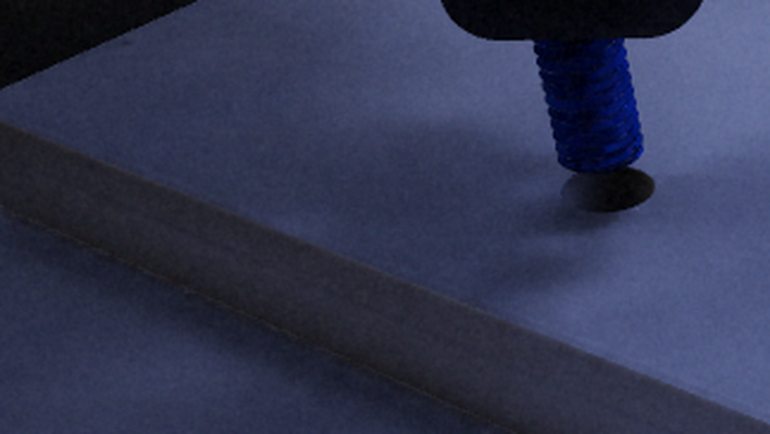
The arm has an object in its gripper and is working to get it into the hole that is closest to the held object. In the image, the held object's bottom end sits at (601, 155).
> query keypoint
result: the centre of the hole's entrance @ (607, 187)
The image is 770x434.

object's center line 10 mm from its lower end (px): (582, 61)
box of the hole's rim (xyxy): [562, 165, 653, 210]
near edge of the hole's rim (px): (609, 210)
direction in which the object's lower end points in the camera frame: [0.16, 0.85, 0.50]
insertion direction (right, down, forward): [0.05, 0.87, 0.50]
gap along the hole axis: 6 mm
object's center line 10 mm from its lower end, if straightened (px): (594, 59)
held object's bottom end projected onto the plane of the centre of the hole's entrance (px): (605, 206)
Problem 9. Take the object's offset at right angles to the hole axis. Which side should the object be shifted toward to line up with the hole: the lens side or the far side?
the far side
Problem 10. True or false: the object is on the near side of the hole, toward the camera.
True
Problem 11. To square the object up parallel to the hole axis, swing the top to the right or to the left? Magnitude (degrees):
right, 6°
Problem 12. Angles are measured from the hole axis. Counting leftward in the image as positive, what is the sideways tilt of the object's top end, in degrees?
6°
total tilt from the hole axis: 6°
